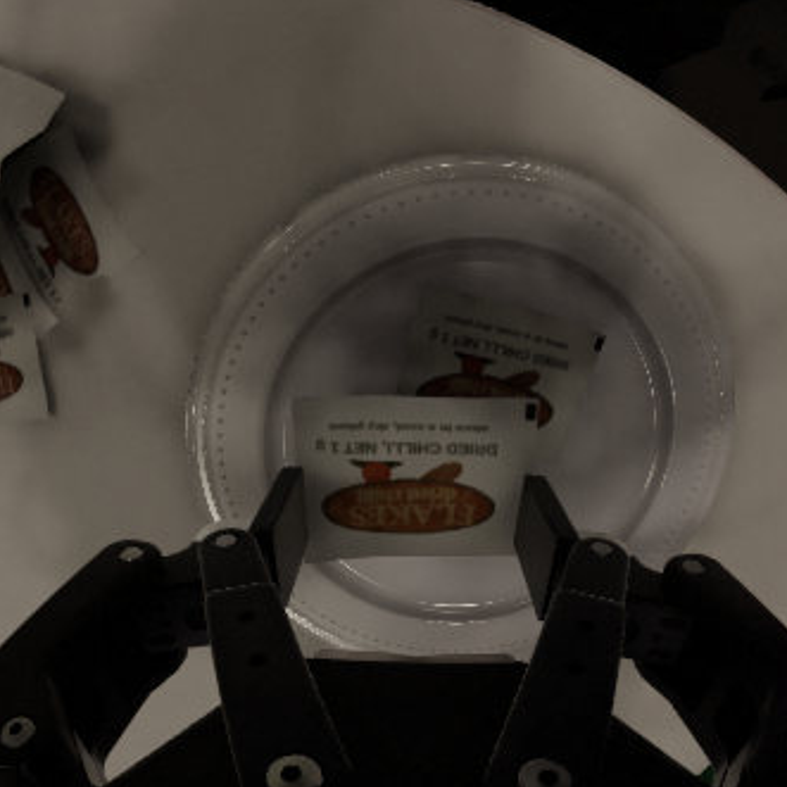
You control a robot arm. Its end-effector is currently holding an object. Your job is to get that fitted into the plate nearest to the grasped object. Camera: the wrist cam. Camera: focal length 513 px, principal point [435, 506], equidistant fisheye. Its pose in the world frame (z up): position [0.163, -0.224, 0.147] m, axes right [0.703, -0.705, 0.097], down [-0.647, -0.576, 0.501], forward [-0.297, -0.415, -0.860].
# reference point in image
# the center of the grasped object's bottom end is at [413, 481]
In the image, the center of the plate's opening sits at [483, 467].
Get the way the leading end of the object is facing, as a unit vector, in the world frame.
[0.00, -0.08, -1.00]
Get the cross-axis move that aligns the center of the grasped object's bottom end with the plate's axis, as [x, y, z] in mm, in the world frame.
[11.0, -22.0, 0.0]
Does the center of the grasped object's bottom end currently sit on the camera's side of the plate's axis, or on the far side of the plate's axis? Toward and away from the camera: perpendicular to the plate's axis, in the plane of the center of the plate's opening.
camera's side
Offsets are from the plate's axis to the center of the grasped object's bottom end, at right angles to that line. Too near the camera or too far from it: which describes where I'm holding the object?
Too near the camera.
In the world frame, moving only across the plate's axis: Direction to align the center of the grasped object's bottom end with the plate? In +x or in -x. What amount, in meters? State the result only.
+x, 0.0110 m
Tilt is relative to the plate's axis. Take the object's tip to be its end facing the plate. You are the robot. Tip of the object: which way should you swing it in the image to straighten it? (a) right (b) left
b
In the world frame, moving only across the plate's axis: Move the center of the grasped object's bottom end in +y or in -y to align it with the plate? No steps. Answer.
-y
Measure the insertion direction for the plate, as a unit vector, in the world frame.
[0.00, 0.00, -1.00]
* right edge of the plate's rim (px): [722, 402]
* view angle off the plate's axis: 28°
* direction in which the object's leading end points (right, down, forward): [-0.04, -0.46, 0.89]
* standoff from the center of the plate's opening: 0.0221 m
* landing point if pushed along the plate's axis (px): [409, 448]
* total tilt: 4°
